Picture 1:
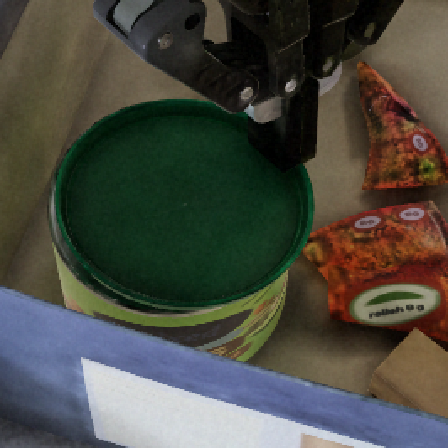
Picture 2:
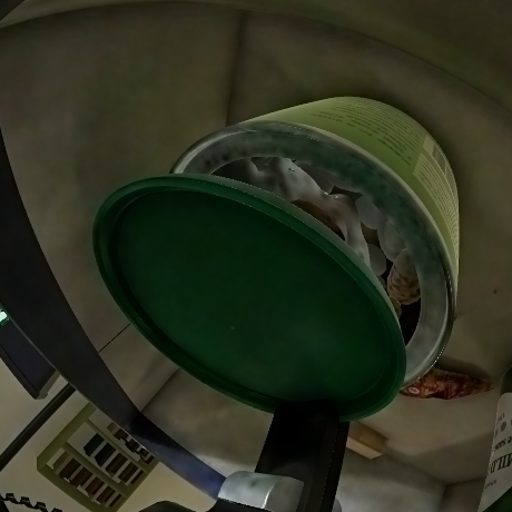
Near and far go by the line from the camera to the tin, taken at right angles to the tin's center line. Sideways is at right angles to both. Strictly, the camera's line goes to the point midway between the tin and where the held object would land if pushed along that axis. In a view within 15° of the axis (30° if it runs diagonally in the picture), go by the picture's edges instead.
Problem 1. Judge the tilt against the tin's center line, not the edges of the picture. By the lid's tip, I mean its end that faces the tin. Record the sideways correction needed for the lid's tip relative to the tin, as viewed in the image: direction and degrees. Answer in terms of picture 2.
Right, 8°
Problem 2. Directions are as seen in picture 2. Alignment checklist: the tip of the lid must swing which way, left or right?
right
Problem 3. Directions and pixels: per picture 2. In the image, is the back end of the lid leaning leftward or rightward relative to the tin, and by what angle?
Rightward, 8°
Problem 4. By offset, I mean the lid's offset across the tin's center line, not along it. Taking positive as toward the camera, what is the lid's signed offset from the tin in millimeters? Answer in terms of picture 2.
-8 mm
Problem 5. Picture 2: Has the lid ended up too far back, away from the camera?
Yes
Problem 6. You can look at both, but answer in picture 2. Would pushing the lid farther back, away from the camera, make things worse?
Yes
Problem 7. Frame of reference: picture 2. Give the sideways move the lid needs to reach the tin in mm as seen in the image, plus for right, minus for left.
+4 mm
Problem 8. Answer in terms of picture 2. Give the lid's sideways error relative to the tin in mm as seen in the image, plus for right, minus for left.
-4 mm
